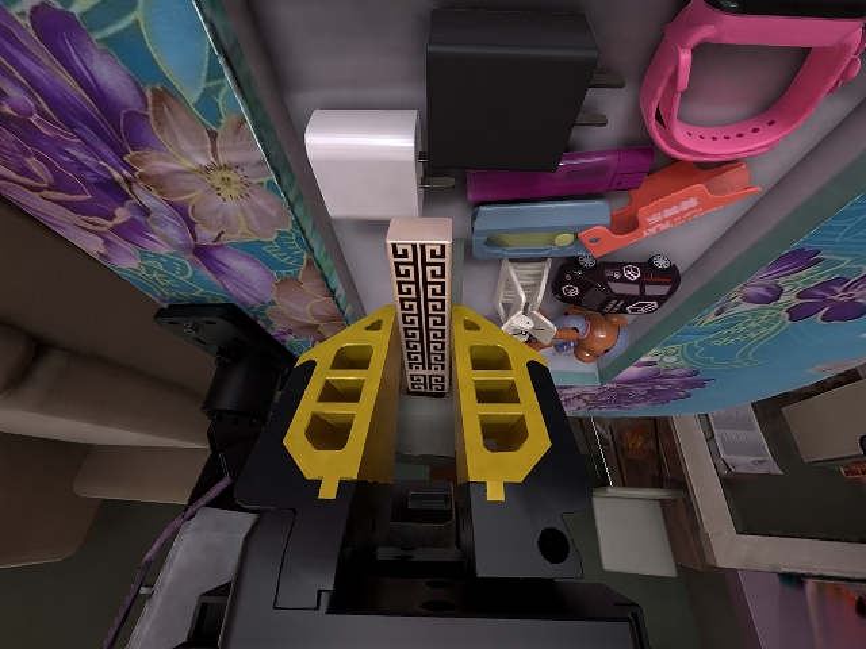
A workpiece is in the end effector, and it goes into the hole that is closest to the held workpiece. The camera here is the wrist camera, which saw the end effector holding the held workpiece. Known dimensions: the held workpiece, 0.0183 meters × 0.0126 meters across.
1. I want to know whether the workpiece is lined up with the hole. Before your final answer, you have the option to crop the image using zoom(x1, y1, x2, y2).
zoom(300, 270, 470, 440)
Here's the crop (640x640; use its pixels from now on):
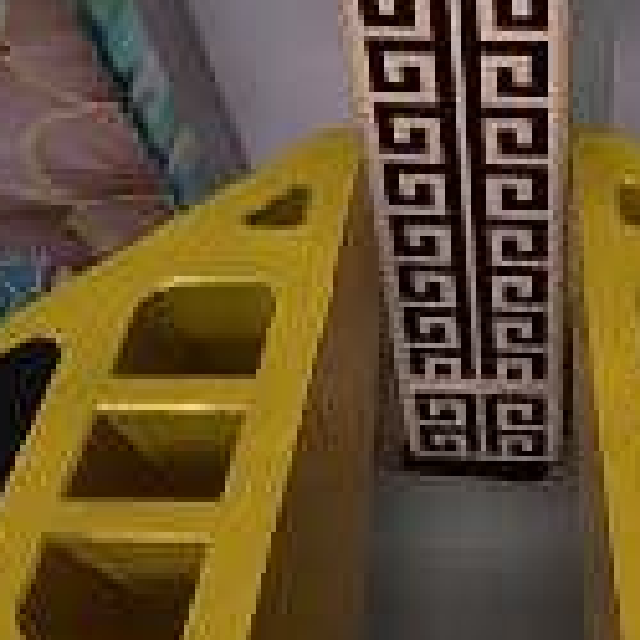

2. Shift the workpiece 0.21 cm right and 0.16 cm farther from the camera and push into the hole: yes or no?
No. That move goes the wrong way. Tilt the workpiece's rear end 12 degrees closer to the camera, pivoting on its leading end. Shift the workpiece 0.21 cm left and 0.16 cm farther from the camera. Then slide it straight in.

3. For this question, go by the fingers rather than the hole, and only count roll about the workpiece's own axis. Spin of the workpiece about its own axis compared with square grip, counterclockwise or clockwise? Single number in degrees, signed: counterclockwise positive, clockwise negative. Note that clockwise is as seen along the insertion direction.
-2

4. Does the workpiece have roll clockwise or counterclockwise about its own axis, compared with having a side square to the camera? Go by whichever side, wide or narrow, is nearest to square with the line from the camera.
clockwise

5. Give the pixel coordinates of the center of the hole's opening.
[468, 417]

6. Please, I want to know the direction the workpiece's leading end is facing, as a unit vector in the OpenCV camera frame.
[0.02, 0.66, 0.75]

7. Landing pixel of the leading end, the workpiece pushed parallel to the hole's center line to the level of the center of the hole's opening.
[487, 427]
